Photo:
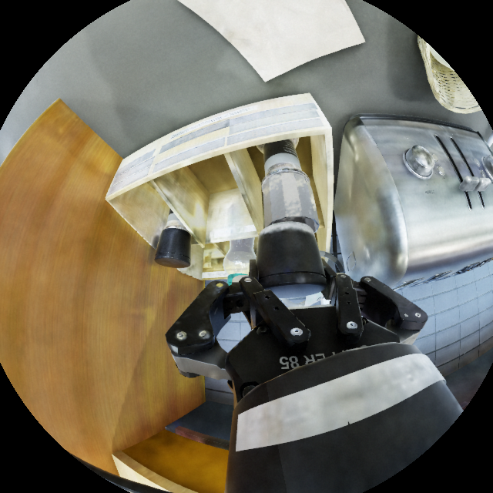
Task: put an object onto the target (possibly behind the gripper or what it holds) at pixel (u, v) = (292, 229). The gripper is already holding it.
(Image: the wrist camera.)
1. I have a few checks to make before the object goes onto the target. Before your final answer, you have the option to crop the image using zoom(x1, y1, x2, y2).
zoom(210, 200, 330, 320)
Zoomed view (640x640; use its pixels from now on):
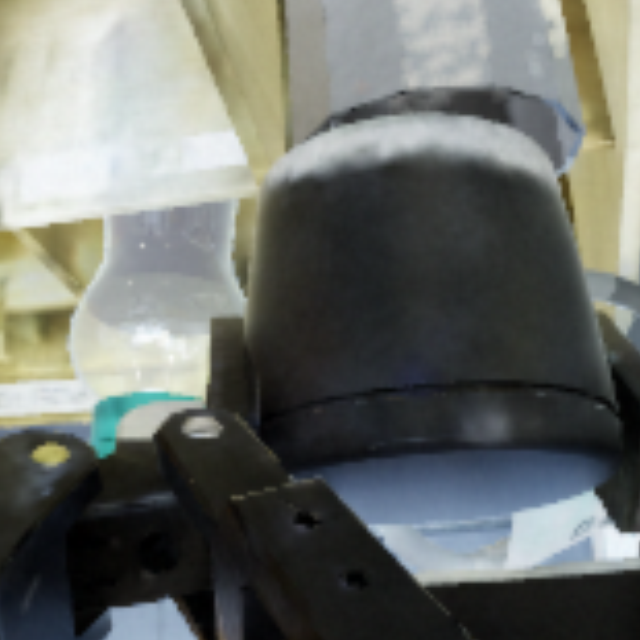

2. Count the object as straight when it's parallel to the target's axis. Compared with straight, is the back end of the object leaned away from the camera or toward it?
Toward the camera

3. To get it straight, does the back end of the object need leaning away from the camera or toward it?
Away from the camera
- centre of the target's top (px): (439,159)
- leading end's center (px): (406,190)
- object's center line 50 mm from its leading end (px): (426,485)
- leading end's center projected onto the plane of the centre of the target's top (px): (404,171)
